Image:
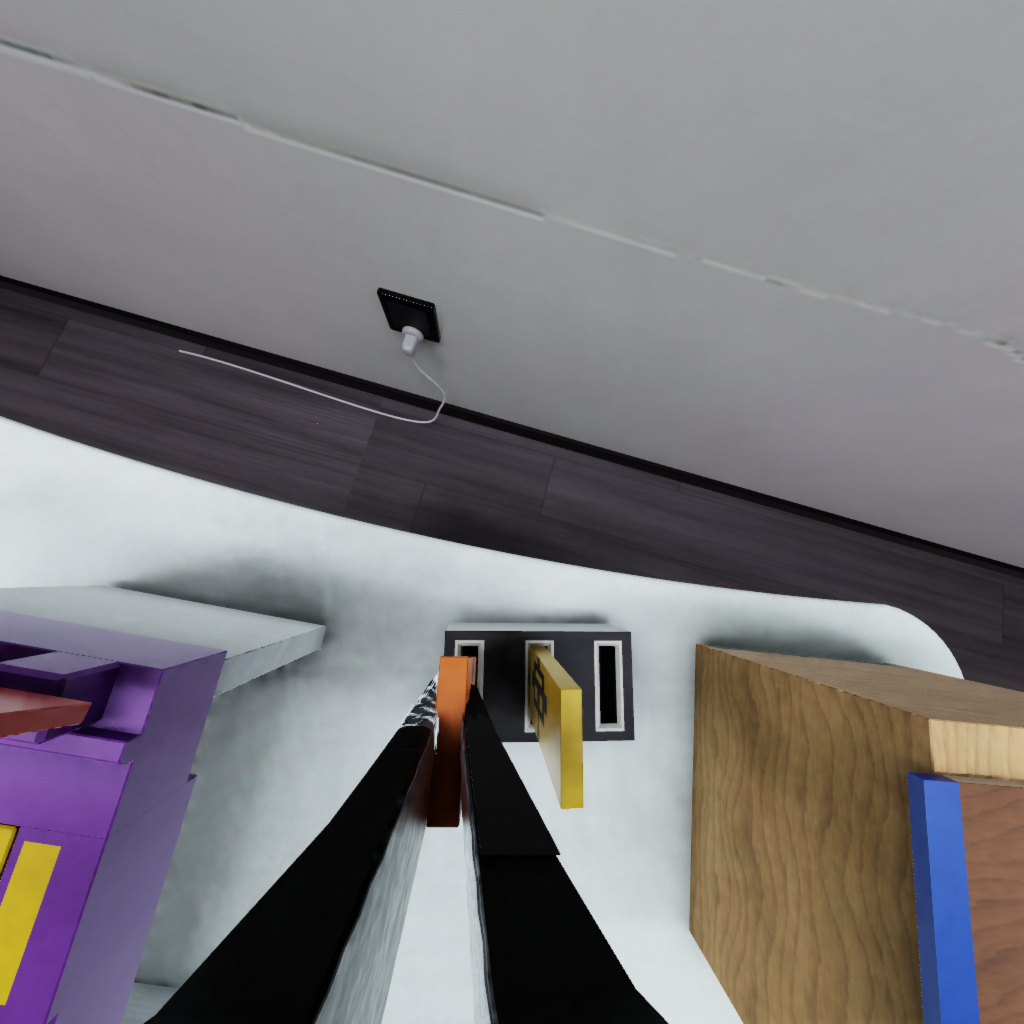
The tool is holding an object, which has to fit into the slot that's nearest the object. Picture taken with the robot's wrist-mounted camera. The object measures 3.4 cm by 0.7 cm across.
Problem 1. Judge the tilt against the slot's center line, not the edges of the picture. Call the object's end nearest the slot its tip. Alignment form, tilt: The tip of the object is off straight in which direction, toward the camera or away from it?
The tip is off straight by 11° away from the camera.
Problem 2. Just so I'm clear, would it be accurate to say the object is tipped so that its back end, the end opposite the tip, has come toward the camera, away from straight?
Yes
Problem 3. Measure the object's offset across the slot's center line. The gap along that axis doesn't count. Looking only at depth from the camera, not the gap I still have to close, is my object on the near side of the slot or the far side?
It's on the far side.
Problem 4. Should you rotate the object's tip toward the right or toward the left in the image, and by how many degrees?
Toward the left, 2°
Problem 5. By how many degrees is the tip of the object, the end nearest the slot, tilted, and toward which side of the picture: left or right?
2° to the right
